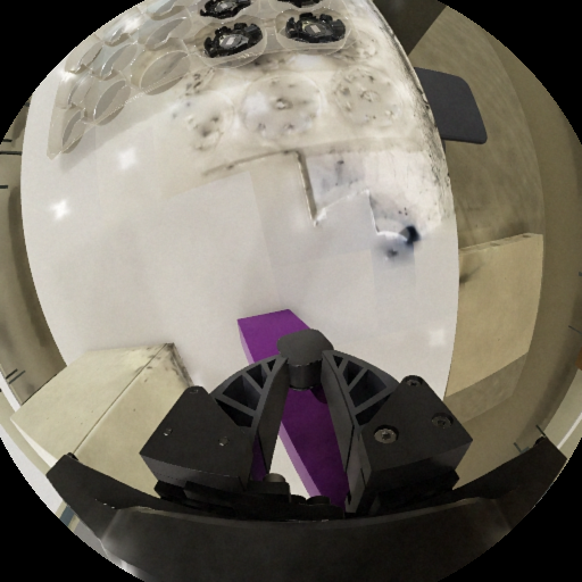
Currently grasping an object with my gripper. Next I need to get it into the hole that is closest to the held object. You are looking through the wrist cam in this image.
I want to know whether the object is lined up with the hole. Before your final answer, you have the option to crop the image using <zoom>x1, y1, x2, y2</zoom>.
<zoom>260, 310, 420, 470</zoom>
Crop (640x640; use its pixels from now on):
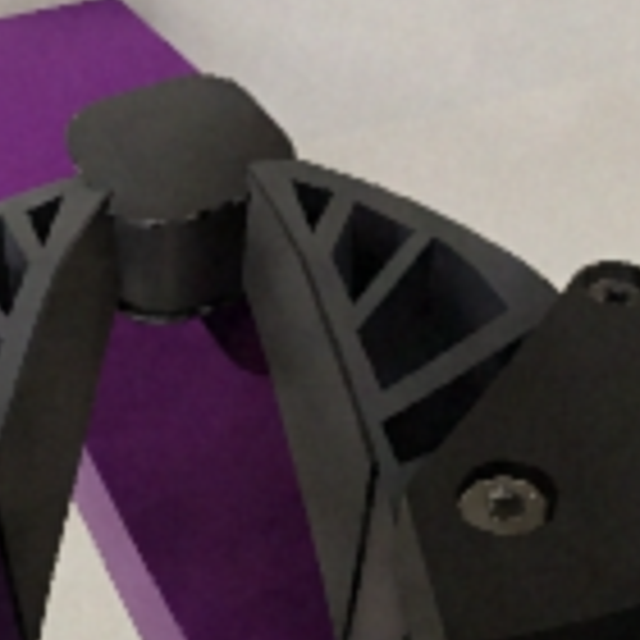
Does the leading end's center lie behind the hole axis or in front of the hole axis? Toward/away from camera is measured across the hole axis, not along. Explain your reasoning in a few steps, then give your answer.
Leading end at (182, 249), hole at (285, 312)
Gap along the axis ≈ 26.5 mm
Pushed straight in, it lands at (187, 374)
Its miss has a component of 61.0 px toward the viewer
Scale that way ≈ 4.02 px/mm
Offset = 61.0 / 4.02 = 15.2 mm
Answer: In front
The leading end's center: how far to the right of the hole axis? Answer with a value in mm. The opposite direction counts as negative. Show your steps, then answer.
Leading end at (182, 249), hole at (285, 312)
Gap along the axis ≈ 26.5 mm
Pushed straight in, it lands at (187, 374)
Its miss has a component of 97.0 px to the left
Scale that way ≈ 5.99 px/mm
Offset = 97.0 / 5.99 = 16.2 mm
Answer: -16.2
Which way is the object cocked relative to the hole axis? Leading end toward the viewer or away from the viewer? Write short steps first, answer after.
Leading end at (182, 249)
20 mm back along its center line: (178, 146)
If it were straight, that would be at (176, 132)
The difference has a component of 12.3 px toward the viewer
At about 3.87 px/mm, that's 12.3 / 3.87 = 3.2 mm
Its back end leans asin(3.2 / 20) = 9° that way, so its leading end points away from the viewer
Answer: Away
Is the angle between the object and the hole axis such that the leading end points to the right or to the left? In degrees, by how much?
1° left
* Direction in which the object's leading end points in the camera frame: [0.07, 0.90, 0.44]
